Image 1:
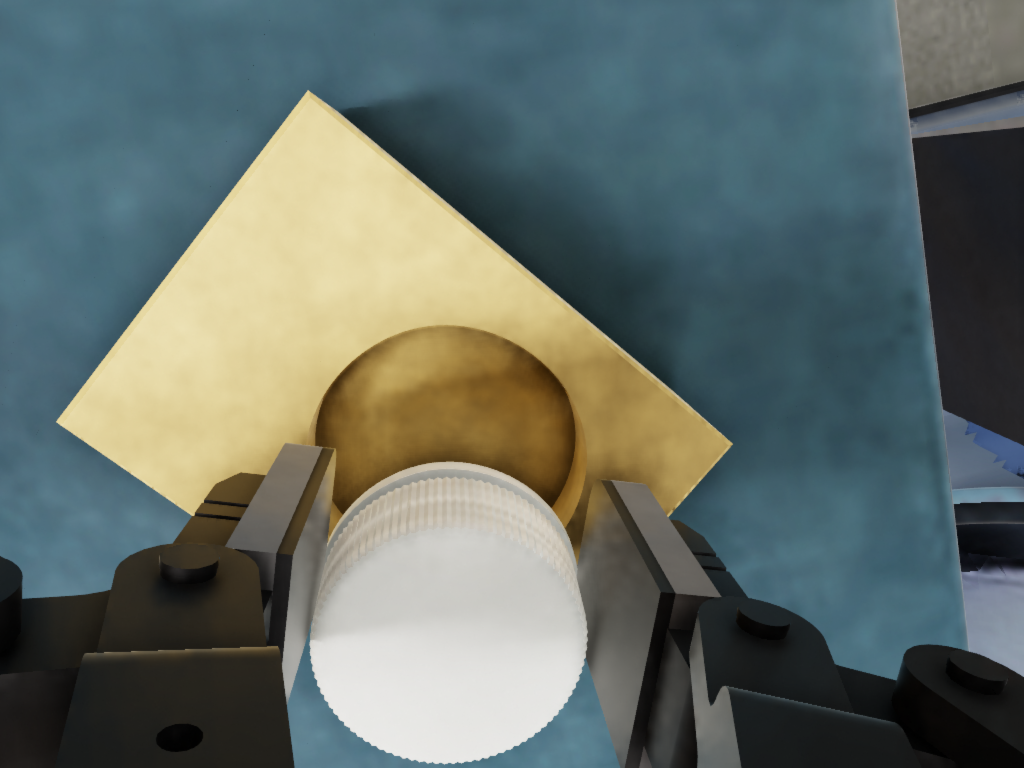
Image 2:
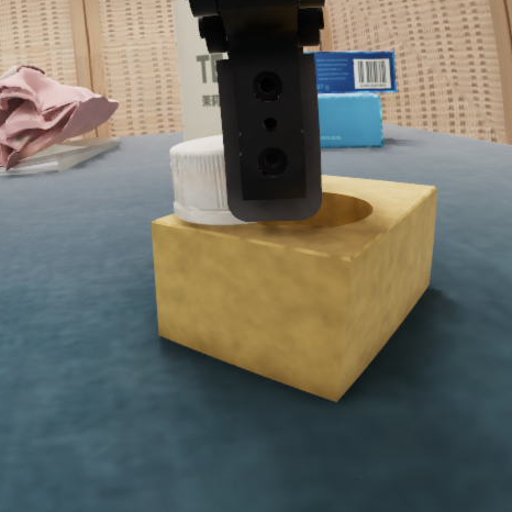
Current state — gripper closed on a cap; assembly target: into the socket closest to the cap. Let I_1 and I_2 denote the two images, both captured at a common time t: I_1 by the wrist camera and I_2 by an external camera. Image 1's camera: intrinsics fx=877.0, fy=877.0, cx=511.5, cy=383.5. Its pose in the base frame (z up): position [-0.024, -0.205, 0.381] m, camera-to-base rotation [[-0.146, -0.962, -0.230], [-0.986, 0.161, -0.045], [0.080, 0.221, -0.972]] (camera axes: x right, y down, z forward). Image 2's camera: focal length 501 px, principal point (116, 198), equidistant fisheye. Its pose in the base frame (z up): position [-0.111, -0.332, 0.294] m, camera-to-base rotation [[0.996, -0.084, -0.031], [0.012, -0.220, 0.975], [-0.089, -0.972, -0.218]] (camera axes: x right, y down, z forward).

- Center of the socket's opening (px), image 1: (447, 464)
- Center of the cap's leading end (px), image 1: (449, 579)
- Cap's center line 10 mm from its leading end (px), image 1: (450, 615)
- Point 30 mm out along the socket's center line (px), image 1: (449, 546)
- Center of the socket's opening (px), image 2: (301, 207)
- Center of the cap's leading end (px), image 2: (241, 205)
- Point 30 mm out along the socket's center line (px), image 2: (299, 100)
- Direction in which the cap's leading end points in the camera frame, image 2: [0.15, 0.97, 0.20]
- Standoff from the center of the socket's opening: 1 mm
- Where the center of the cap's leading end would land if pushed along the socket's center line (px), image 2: (241, 210)
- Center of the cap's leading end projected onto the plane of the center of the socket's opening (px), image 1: (449, 575)
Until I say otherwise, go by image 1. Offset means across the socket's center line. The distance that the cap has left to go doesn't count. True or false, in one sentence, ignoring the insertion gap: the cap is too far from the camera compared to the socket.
True, it is too far from the camera.
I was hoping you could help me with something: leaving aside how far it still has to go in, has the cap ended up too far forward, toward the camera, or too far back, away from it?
back
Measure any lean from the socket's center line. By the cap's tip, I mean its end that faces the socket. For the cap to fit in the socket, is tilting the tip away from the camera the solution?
Yes
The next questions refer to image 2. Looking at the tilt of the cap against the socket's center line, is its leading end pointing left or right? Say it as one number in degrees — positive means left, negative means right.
-4
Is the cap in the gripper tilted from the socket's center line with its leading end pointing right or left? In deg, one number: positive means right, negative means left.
4
